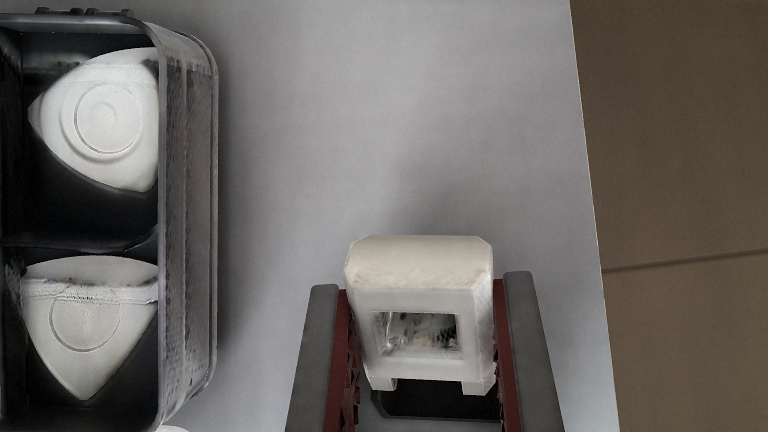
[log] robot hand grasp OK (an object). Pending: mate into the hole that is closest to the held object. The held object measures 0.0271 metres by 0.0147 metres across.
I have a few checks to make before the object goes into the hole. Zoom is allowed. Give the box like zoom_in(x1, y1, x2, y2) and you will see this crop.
zoom_in(220, 102, 550, 432)
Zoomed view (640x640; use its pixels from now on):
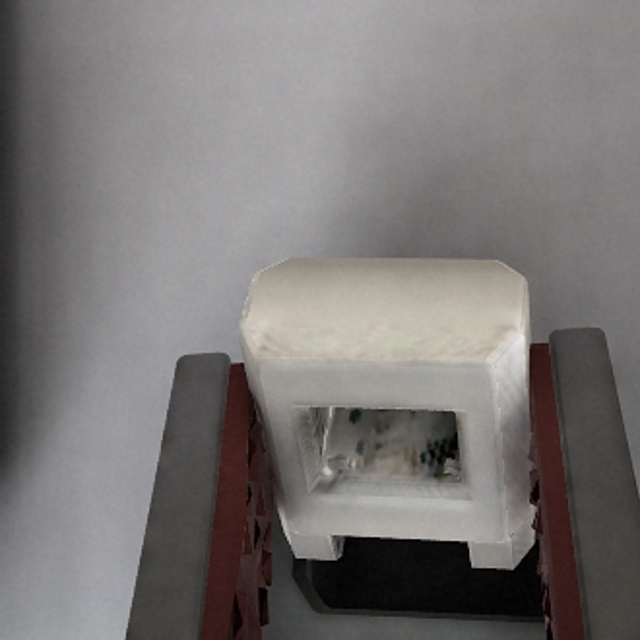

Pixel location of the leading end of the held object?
(411, 529)

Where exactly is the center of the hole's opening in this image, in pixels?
(436, 555)

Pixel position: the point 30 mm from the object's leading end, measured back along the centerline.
(383, 329)

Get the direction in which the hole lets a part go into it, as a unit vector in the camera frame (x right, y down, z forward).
[0.01, 0.82, 0.58]

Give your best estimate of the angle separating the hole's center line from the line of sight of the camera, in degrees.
42.6°

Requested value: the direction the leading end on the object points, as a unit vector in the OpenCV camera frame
[0.13, 0.77, 0.63]

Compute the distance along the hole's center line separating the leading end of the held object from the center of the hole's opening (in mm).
4.3 mm

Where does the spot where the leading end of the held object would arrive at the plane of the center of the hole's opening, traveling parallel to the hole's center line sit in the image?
(410, 557)

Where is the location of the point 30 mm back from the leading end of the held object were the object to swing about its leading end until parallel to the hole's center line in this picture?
(418, 312)

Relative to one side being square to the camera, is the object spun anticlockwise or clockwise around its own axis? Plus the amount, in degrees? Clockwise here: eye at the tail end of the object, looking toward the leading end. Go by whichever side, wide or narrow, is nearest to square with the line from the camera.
clockwise, 12.9°

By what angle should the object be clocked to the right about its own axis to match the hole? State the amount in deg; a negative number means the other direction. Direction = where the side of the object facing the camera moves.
5.9

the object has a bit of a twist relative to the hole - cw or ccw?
cw

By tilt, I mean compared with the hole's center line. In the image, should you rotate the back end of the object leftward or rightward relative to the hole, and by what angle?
Rightward, 6.4°

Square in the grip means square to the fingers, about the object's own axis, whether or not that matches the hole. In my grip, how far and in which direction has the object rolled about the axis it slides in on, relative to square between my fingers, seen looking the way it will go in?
7.5° clockwise

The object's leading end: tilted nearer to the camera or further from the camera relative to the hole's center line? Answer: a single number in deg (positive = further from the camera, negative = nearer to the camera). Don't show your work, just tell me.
4.8

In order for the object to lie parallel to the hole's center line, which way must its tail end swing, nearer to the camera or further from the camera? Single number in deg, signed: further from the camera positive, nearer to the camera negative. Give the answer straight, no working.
4.8
